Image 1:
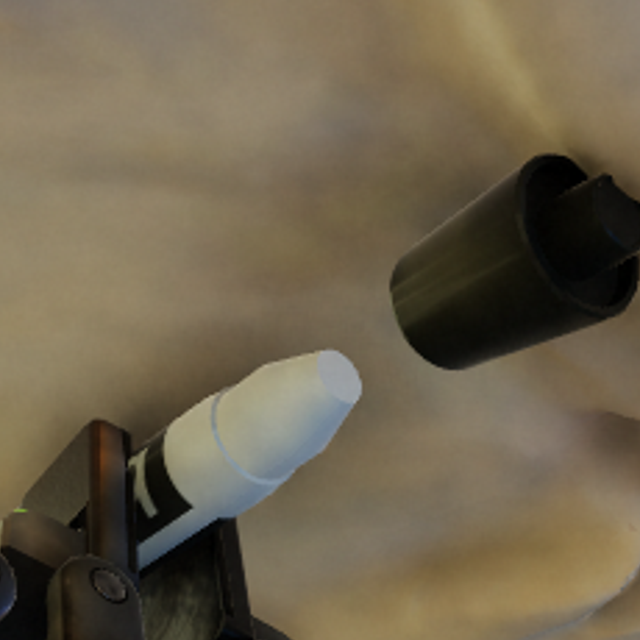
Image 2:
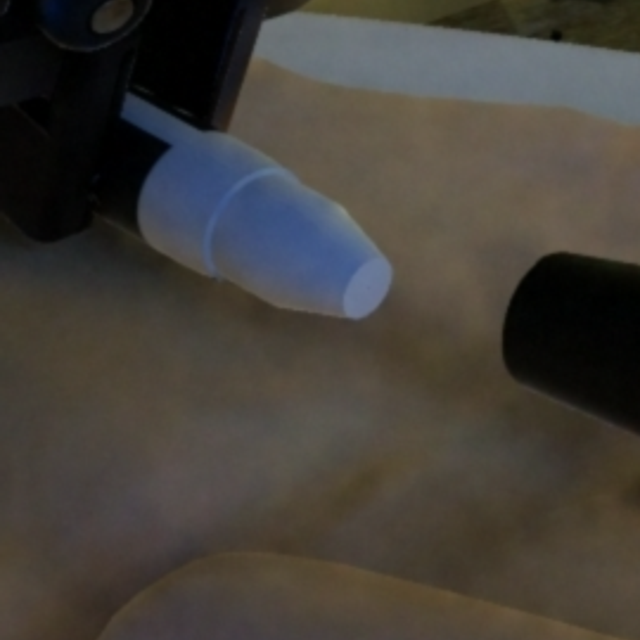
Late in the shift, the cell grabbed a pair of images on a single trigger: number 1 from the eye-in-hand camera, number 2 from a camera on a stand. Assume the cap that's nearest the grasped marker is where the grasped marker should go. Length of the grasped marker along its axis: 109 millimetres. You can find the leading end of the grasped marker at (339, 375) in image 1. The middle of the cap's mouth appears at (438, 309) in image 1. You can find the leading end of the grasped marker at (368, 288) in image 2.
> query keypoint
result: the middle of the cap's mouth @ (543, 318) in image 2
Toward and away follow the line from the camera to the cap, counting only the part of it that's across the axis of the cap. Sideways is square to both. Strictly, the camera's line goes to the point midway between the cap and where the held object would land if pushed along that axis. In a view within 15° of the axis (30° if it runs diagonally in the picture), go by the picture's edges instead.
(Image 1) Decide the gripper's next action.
Swing the grasped marker's rear end 6 deg up in the image and 10 deg away from the camera, pivoting on its leading end. Move the grasped marker 1.6 mm up in the image and 2.6 mm towards the camera. Then slide it straight in.
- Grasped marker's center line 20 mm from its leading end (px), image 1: (246, 440)
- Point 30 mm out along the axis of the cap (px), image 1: (291, 387)
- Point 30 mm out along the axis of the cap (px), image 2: (340, 258)
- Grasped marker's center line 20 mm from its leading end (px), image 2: (245, 220)
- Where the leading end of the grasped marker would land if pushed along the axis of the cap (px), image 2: (529, 338)
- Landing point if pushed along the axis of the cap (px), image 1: (456, 314)
